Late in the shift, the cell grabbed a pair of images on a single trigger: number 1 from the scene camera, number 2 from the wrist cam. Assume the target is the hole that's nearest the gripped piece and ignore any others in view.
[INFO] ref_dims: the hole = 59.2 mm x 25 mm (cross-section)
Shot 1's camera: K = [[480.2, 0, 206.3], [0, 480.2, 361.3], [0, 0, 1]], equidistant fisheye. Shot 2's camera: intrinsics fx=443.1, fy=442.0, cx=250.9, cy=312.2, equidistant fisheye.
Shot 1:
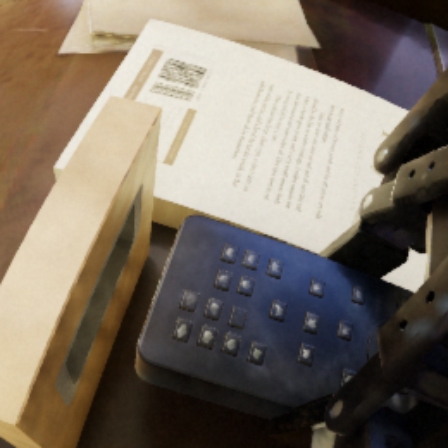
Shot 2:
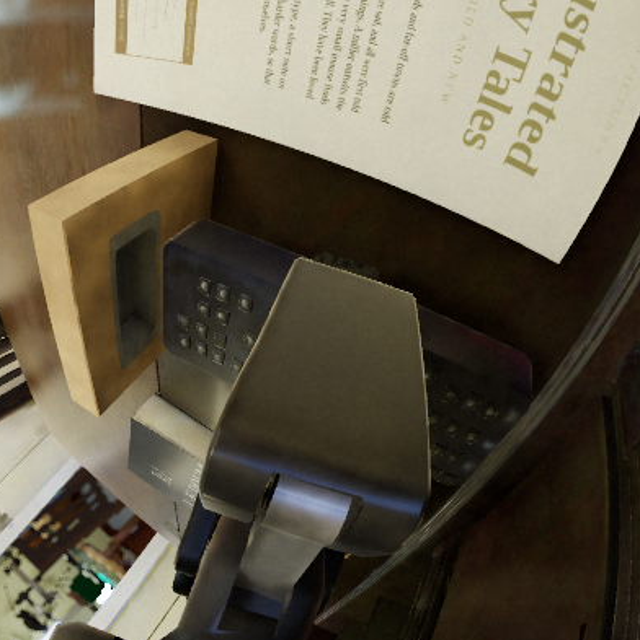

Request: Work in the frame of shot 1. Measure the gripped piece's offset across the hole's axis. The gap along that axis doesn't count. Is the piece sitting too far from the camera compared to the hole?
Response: Yes

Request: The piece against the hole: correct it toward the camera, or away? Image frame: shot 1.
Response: toward the camera

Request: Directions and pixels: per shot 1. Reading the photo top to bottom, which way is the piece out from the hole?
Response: Toward the top

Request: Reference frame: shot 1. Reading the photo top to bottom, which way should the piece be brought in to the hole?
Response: Toward the bottom
